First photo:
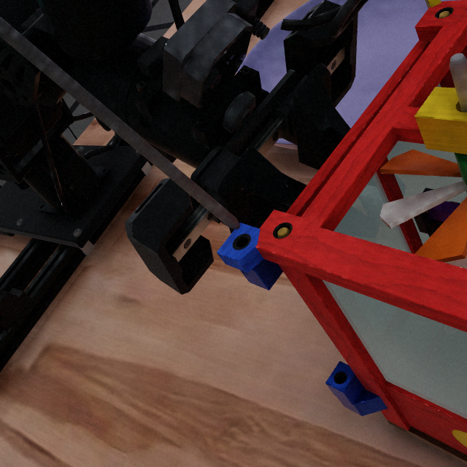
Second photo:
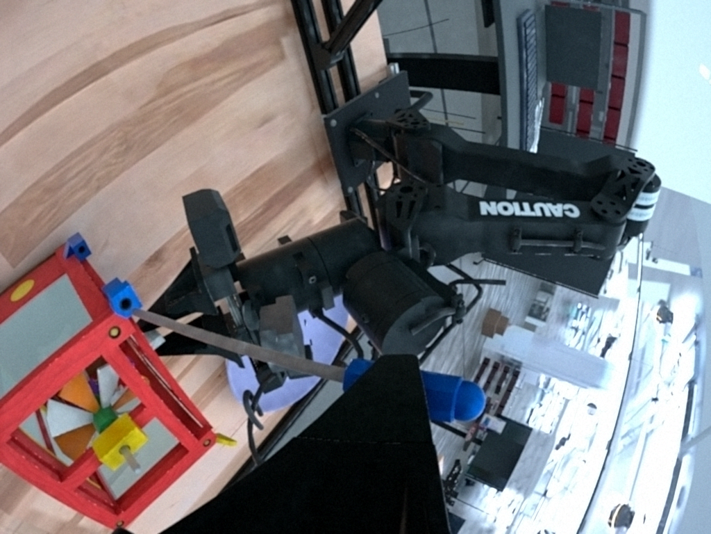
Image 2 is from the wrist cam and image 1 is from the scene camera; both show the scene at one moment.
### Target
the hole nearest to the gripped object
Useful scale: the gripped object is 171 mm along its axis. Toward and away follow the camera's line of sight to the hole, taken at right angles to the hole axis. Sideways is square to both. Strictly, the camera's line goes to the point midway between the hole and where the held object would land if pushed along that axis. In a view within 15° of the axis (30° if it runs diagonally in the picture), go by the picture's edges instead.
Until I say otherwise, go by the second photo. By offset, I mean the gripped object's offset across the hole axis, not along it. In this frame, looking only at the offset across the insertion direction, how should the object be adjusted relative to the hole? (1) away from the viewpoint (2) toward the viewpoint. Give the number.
2

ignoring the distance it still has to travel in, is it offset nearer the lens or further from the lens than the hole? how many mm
further from the lens, 3.0 mm

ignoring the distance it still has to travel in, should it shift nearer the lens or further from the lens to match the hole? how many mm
nearer the lens, 3.0 mm

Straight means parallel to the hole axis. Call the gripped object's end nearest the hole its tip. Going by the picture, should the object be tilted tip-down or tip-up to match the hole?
tip-up

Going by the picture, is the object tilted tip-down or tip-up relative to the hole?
tip-down

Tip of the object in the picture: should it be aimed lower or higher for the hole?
higher
